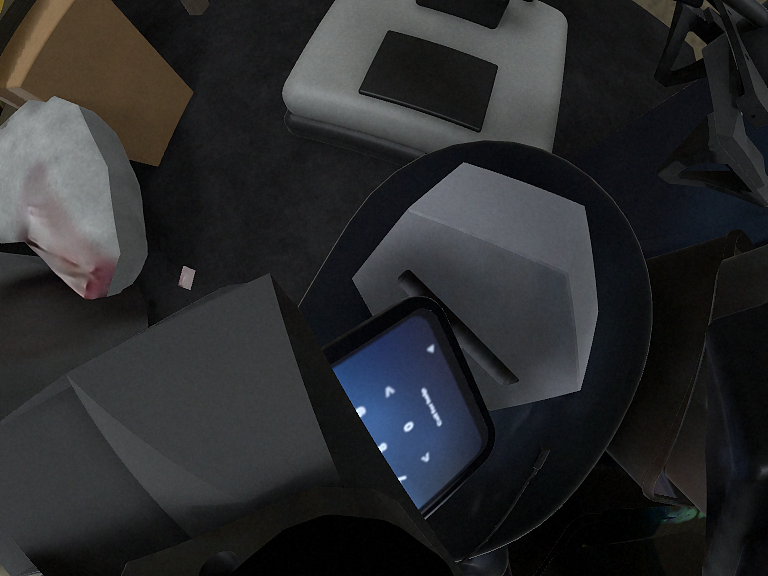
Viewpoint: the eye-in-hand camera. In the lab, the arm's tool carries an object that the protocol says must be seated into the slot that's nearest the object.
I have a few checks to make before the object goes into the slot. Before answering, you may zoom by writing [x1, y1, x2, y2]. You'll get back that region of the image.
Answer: [330, 170, 660, 500]
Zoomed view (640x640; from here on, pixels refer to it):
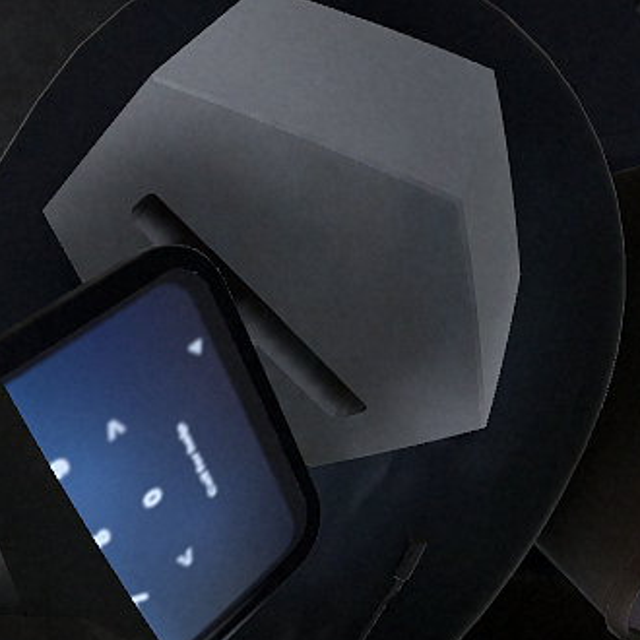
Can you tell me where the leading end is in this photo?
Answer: (263, 391)
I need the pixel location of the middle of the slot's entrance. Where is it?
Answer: (251, 315)
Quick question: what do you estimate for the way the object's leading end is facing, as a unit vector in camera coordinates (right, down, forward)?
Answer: [0.76, -0.43, 0.49]
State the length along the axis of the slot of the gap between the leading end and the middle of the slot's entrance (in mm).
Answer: 30 mm
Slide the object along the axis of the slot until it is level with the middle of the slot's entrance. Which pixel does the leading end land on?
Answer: (314, 300)
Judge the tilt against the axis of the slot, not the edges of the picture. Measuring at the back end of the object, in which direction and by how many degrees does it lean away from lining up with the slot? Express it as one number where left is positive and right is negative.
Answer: +15.5°
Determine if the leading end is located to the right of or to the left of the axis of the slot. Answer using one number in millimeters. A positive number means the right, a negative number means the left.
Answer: 12
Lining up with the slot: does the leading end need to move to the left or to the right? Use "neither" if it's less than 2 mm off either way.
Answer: left
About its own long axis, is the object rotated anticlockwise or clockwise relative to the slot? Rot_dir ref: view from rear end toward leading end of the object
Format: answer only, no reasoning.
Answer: clockwise
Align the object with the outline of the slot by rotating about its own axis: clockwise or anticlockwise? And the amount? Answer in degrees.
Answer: anticlockwise, 14.8°
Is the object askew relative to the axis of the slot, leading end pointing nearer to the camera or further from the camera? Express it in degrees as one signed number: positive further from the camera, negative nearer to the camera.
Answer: 1.0
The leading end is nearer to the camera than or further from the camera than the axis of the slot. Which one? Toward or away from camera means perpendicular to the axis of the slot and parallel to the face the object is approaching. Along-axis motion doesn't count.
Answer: nearer
